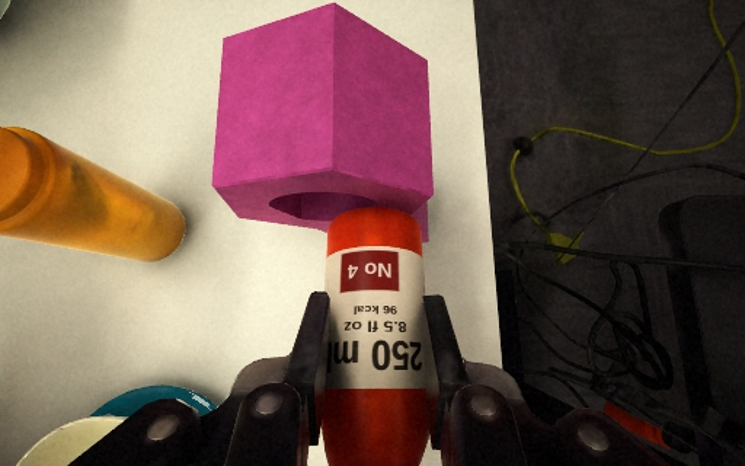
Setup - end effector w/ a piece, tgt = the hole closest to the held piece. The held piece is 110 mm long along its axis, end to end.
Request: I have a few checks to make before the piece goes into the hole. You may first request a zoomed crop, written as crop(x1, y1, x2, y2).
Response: crop(130, 66, 530, 466)
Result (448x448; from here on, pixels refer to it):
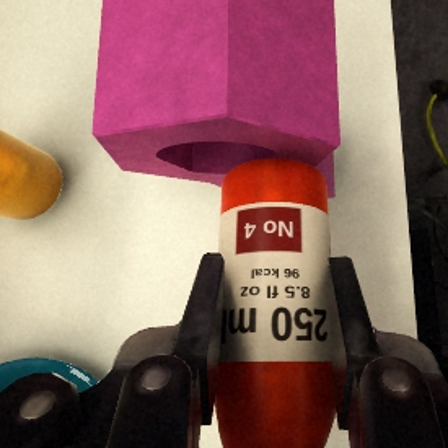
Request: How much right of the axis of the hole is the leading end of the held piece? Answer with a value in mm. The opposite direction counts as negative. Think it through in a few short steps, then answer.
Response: Leading end at (273, 177), hole at (219, 160)
Gap along the axis ≈ 4.2 mm
Pushed straight in, it lands at (273, 164)
Its miss has a component of 54.2 px right
Scale that way ≈ 3.23 px/mm
Offset = 54.2 / 3.23 = 16.8 mm
So: 16.8
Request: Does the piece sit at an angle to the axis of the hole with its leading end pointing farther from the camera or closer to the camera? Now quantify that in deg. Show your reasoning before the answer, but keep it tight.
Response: If it were straight, the piece would be seen about 78° from end-on
It's seen about 65° from end-on
Its rear end leans 78 - 65 = 13° closer to the camera, so its leading end points farther from the camera
So: farther, 13°
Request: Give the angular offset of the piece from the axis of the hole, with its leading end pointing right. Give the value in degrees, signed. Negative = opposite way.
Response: 1
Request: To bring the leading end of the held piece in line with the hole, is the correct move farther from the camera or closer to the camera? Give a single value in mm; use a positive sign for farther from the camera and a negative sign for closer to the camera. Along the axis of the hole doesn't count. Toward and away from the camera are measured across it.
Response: -5.4
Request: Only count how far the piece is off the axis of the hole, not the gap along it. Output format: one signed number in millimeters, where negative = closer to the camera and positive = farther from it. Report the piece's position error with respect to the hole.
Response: 5.4
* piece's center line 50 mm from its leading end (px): (275, 347)
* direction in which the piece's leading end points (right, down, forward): [-0.01, -0.92, 0.40]
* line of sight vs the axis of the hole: 75°
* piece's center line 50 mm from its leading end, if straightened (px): (275, 344)
